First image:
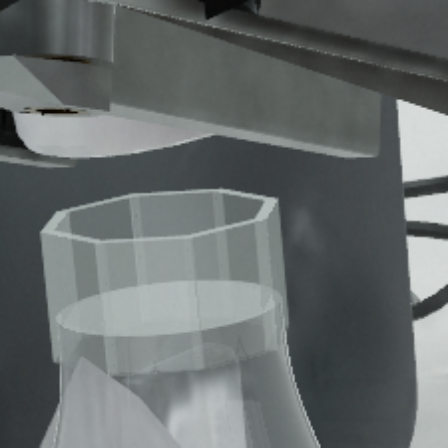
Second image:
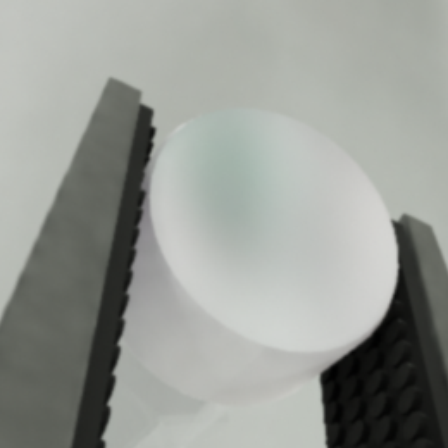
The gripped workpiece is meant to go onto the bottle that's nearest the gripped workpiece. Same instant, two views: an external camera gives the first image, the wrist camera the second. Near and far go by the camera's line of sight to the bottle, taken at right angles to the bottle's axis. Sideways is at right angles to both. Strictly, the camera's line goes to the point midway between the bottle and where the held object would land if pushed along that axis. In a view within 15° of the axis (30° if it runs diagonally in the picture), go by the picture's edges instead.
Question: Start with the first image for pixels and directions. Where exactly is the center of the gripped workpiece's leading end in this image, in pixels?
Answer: (163, 117)
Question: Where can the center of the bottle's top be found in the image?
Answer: (158, 214)
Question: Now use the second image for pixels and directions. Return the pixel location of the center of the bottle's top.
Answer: (172, 336)
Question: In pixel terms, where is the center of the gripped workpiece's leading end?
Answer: (217, 291)
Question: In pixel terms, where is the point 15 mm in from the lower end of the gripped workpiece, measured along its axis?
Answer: (267, 237)
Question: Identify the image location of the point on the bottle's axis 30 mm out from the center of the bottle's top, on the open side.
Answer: (288, 219)
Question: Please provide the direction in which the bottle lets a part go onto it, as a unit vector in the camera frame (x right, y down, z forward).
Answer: [-0.49, 0.49, 0.72]
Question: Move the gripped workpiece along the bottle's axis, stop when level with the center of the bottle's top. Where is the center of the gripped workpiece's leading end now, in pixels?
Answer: (179, 329)
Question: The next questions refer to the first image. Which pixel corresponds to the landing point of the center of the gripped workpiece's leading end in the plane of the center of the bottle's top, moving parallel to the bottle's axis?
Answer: (171, 212)
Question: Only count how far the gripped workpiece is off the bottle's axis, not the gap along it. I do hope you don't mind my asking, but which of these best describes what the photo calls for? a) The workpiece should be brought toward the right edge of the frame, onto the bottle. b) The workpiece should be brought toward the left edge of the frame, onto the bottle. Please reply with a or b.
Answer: b
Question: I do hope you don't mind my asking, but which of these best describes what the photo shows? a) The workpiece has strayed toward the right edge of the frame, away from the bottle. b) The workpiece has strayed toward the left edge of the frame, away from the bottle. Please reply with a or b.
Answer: a
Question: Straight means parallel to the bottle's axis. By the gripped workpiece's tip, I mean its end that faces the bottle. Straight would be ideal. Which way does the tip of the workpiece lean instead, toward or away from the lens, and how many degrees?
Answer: Away from the lens, 3°
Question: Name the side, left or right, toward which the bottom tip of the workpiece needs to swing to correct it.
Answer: left
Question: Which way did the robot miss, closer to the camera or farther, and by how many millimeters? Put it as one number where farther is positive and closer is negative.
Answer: +0.8 mm
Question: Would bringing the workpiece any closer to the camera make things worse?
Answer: No
